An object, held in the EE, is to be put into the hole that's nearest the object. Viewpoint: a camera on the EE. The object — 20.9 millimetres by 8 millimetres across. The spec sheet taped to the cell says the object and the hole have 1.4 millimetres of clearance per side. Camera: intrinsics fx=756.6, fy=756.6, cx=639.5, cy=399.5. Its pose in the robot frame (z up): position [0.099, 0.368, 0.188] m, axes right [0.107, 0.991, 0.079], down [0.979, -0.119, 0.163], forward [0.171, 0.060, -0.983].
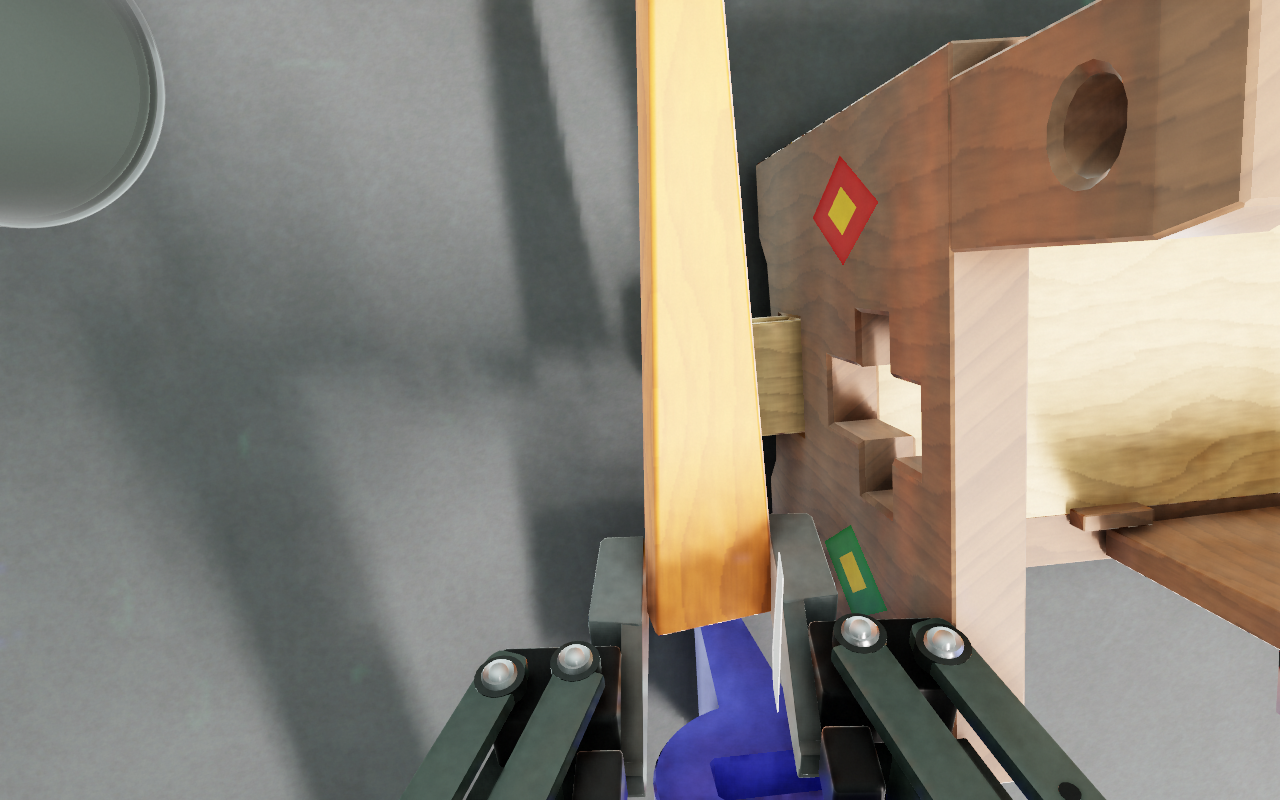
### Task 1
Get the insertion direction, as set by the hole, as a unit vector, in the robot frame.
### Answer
[1.00, -0.05, 0.00]
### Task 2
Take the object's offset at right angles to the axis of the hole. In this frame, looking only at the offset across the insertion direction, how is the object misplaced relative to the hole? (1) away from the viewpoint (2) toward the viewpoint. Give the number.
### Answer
1
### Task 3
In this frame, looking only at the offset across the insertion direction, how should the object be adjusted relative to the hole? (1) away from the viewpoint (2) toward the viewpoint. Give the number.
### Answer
2
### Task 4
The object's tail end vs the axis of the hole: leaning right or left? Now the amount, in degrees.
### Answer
0 degrees
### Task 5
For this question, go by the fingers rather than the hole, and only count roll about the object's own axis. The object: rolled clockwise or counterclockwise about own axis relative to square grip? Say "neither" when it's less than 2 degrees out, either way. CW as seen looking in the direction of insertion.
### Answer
counterclockwise
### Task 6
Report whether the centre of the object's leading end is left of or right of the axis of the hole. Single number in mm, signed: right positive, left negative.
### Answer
-11.0
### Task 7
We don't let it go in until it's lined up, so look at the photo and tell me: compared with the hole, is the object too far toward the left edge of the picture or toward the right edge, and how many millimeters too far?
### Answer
Toward the left edge, 11.0 mm
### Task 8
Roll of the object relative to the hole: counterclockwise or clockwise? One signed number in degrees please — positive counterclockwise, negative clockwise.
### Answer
+8
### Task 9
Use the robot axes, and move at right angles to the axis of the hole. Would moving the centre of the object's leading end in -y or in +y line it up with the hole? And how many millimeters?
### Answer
10.0 mm +y
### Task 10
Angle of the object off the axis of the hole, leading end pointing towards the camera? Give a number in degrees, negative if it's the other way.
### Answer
-12
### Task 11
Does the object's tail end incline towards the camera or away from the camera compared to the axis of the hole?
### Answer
towards
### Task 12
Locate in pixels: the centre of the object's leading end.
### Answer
(711, 612)
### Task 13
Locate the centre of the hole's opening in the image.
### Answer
(783, 771)
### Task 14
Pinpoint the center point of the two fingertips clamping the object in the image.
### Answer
(705, 561)
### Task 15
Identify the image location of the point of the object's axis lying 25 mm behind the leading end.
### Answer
(703, 480)
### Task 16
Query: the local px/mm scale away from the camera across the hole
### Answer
3.9
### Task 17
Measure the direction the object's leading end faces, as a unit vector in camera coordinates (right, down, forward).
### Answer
[0.08, 0.93, 0.37]
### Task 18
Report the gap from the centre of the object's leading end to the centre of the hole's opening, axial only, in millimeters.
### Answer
26.8
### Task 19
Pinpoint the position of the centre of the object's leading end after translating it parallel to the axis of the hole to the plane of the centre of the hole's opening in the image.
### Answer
(718, 756)
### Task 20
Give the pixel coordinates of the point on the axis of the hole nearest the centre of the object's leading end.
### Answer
(778, 622)
